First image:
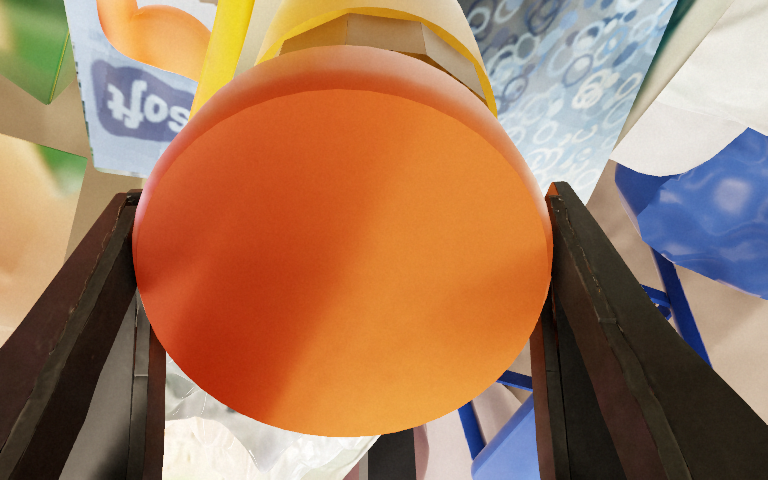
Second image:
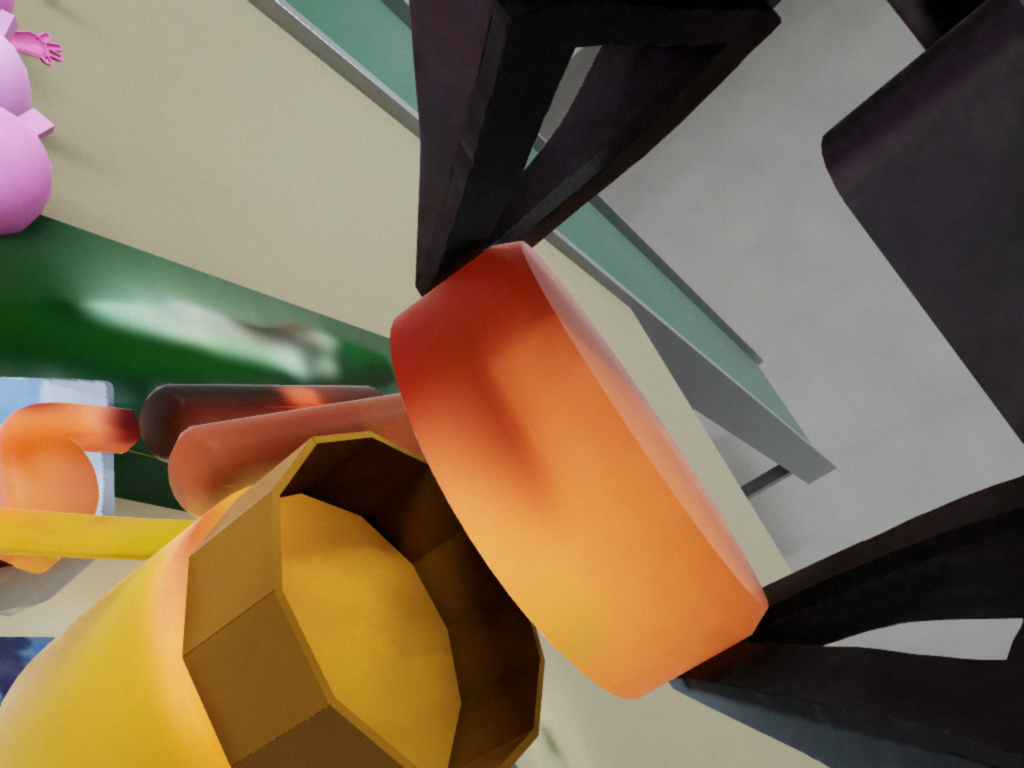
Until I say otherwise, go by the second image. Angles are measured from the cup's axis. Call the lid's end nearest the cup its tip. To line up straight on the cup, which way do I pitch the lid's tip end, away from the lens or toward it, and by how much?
Away from the lens, 10°
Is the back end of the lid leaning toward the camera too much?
No
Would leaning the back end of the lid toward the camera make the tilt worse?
No
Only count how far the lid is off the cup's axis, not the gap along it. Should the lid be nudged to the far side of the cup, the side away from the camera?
No
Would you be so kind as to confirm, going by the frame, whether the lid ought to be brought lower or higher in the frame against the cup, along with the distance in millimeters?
Lower, 4.1 mm
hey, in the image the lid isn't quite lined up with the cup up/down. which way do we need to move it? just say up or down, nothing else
down
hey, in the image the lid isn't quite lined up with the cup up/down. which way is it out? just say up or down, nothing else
up
